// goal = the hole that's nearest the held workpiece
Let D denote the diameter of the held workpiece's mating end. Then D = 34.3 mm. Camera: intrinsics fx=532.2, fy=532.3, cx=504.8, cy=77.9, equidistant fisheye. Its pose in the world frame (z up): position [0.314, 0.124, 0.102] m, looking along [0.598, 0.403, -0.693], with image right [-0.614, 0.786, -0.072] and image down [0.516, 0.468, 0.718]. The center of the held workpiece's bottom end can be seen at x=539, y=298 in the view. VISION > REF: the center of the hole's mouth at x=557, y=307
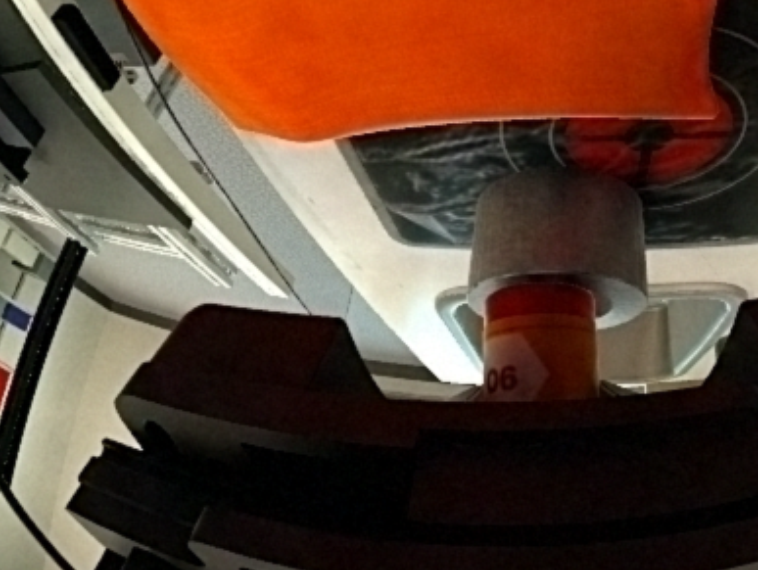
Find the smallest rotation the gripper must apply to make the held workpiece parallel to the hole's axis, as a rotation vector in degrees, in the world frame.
[4, 2, 0]
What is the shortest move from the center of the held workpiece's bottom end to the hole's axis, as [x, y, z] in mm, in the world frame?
[5.5, 12.5, 0.0]
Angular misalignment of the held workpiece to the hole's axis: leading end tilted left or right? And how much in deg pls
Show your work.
Leading end at x=539, y=298
20 mm back along its center line: x=540, y=359
If it were straight, that would be at x=536, y=359
The difference has a component of 4.5 px right
At about 3.4 px/mm, that's 4.5 / 3.4 = 1.3 mm
Its tail end leans asin(1.3 / 20) = 4° that way, so its leading end points left
So: Left, 4°
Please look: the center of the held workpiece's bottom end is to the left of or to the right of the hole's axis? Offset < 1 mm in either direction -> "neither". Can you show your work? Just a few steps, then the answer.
Leading end at x=539, y=298, hole at x=557, y=307
Gap along the axis ≈ 1.5 mm
Pushed straight in, it lands at x=539, y=293
Its miss has a component of 18.1 px left
Scale that way ≈ 3.12 px/mm
Offset = 18.1 / 3.12 = 5.8 mm
So: Left
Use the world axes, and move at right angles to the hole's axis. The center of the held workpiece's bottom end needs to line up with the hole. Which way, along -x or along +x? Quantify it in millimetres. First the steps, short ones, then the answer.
Move right ≈ 5.8 mm, along [-0.66, 0.75, 0.00]
Move to the far side ≈ 12.4 mm, along [0.75, 0.66, 0.00]
x: 5.8 × -0.66 + 12.4 × 0.75 = 5.5 mm
So: +x, 5.5 mm
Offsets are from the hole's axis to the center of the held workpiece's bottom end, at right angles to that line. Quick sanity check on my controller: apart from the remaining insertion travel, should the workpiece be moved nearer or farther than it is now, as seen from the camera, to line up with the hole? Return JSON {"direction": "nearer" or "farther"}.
{"direction": "farther"}
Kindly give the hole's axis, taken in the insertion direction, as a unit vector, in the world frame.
[0.00, 0.00, -1.00]
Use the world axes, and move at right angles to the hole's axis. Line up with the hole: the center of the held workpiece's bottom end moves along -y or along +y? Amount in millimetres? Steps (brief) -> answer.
Move right ≈ 5.8 mm, along [-0.66, 0.75, 0.00]
Move to the far side ≈ 12.4 mm, along [0.75, 0.66, 0.00]
y: 5.8 × 0.75 + 12.4 × 0.66 = 12.5 mm
So: +y, 12.5 mm
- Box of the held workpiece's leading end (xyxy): [485, 278, 592, 314]
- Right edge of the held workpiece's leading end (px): x=593, y=295
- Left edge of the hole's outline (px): x=501, y=305
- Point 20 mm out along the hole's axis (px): x=555, y=364
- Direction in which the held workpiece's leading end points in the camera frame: [0.00, -0.73, 0.68]
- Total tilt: 4°
